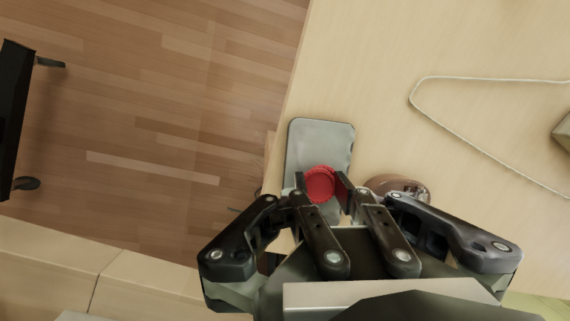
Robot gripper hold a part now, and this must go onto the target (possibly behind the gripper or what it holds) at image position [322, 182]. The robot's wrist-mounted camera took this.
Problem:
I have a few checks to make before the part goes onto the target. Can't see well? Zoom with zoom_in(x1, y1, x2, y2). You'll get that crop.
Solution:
zoom_in(270, 120, 370, 220)
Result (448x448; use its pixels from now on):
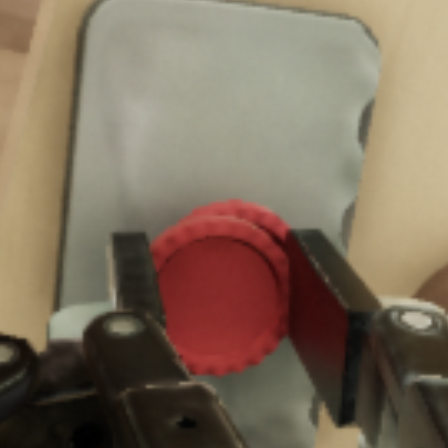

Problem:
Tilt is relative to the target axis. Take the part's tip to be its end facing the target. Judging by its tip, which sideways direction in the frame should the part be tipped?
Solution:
Left
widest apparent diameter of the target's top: 153 px
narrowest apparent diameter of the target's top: 137 px
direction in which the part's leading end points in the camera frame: [-0.01, -0.18, 0.98]
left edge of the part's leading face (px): (132, 291)
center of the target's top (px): (235, 281)
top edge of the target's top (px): (239, 207)

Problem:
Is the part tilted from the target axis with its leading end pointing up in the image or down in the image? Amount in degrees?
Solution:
5° down

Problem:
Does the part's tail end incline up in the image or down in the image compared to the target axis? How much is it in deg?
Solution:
5° up
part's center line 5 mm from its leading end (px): (215, 298)
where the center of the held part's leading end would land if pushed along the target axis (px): (204, 280)
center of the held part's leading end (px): (210, 290)

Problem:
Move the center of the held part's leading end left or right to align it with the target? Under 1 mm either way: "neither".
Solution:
right
